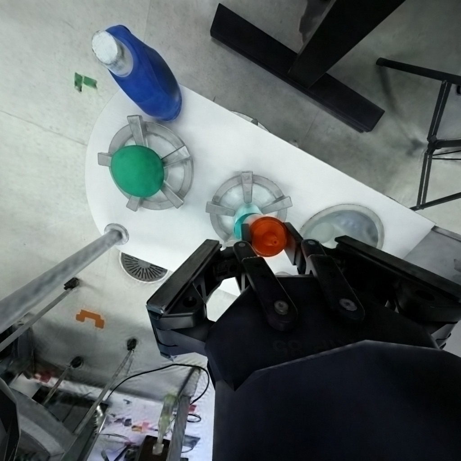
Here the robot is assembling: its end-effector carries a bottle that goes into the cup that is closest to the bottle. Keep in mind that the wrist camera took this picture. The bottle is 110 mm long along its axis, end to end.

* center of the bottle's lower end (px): (255, 227)
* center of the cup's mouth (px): (251, 230)
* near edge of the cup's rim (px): (247, 214)
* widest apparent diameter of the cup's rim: 34 px
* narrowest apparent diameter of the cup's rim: 31 px
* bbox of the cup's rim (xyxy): [235, 214, 268, 245]
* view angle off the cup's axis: 24°
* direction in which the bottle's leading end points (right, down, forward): [0.04, -0.17, 0.98]
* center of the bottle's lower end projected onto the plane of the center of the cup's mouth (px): (255, 225)
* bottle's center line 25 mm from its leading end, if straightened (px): (257, 235)
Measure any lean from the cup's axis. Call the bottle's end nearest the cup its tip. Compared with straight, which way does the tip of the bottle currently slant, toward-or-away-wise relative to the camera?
Away from the camera
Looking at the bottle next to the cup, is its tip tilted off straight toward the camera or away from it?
Its tip is tilted off away from the camera.
